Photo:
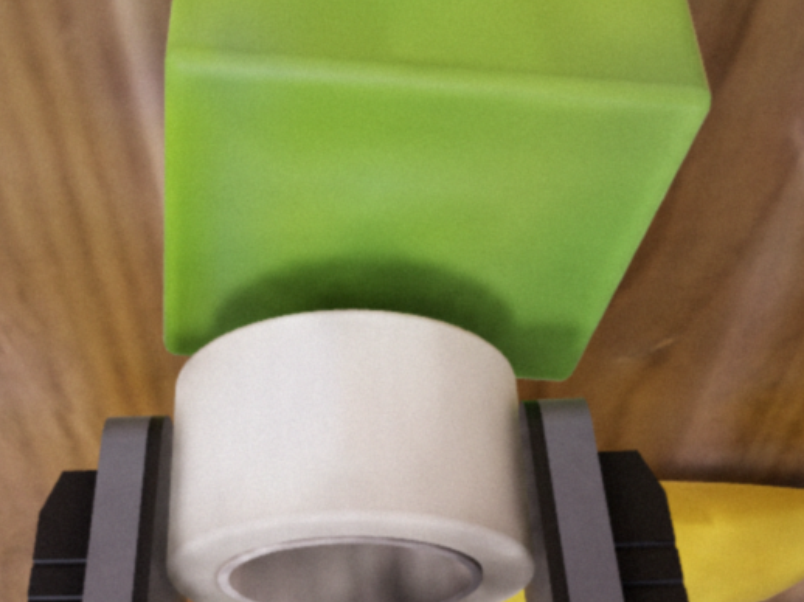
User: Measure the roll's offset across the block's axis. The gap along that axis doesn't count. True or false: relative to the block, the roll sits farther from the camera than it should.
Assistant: True
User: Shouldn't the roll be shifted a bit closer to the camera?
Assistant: Yes
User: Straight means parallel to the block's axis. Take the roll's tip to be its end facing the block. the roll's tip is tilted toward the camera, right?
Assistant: yes
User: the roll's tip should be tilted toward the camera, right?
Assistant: no
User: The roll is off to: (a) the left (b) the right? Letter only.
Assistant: a
